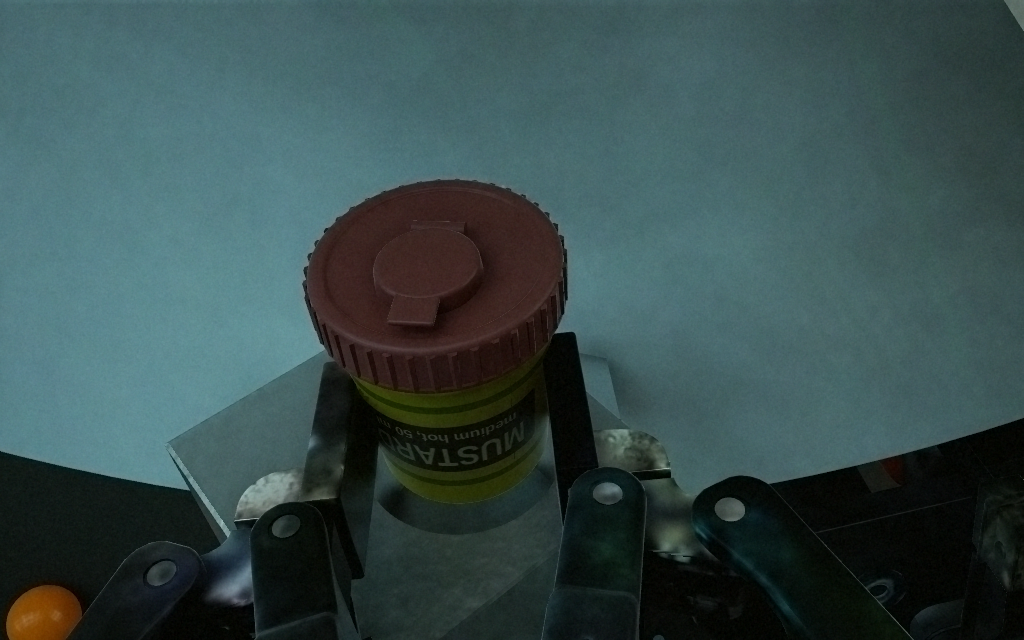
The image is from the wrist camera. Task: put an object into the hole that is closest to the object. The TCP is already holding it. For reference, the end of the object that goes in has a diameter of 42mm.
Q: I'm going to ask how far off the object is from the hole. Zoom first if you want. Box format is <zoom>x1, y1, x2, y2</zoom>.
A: <zoom>220, 130, 730, 640</zoom>
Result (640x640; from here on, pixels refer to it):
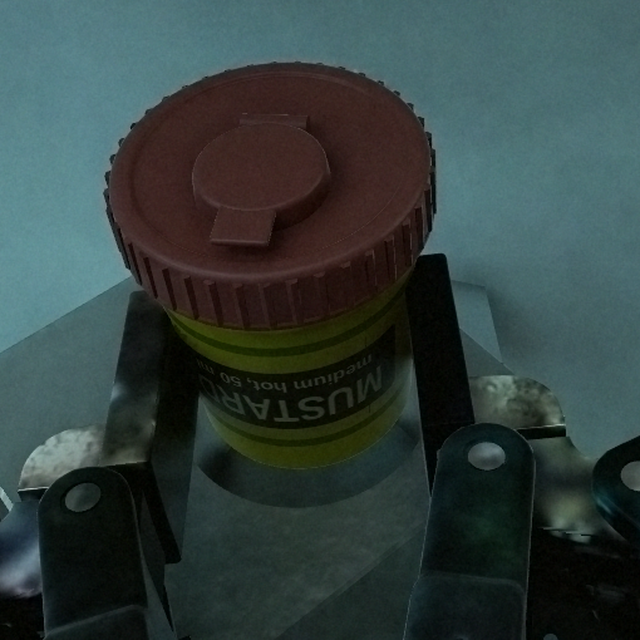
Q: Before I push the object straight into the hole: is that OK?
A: Yes. It's lined up and straight, so slide it straight in.
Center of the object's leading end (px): (307, 382)
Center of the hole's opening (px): (304, 395)
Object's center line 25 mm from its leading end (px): (291, 291)
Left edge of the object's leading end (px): (204, 400)
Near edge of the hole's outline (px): (321, 505)
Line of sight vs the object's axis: 37°
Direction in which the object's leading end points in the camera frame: [0.07, 0.69, 0.72]
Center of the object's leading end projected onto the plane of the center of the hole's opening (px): (309, 390)
